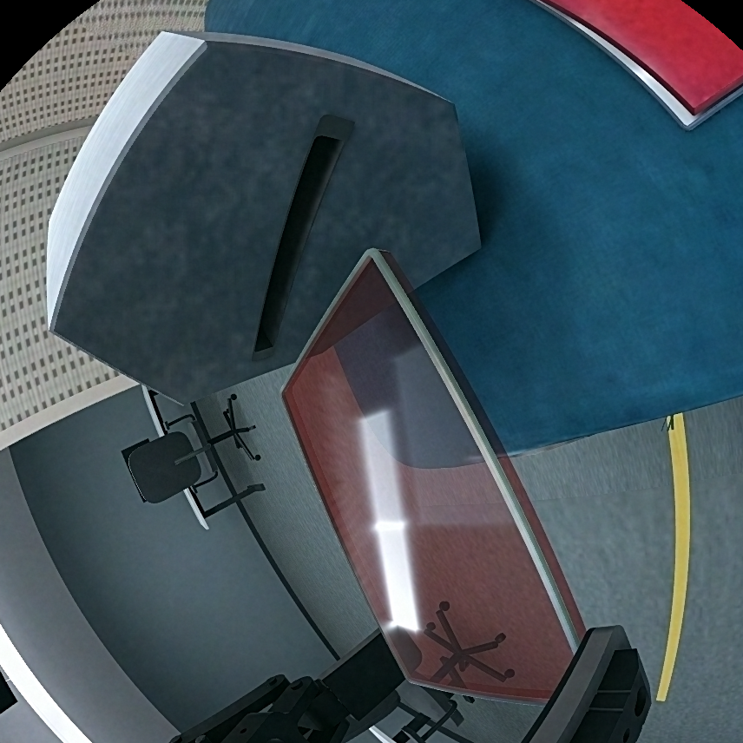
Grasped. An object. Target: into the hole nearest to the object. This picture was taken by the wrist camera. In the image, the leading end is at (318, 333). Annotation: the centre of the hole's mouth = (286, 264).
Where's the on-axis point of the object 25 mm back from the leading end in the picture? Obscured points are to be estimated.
(348, 401)
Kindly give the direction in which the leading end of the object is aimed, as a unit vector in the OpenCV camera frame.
[-0.42, -0.88, 0.21]
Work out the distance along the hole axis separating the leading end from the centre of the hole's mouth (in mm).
15
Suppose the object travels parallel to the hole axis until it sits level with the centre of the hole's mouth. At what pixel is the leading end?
(296, 302)
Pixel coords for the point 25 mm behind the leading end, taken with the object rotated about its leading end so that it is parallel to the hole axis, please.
(362, 394)
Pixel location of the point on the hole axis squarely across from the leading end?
(310, 296)
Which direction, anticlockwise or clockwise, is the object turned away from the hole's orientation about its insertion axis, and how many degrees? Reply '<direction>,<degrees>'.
clockwise,4
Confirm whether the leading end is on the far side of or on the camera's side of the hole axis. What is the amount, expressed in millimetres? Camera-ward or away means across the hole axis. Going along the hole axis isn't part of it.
19 mm to the far side
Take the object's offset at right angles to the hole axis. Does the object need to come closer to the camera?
Yes.
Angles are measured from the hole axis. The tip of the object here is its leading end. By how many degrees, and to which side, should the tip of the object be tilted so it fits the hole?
10° to the left
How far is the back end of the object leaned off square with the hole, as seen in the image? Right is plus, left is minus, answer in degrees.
-10°
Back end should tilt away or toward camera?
away
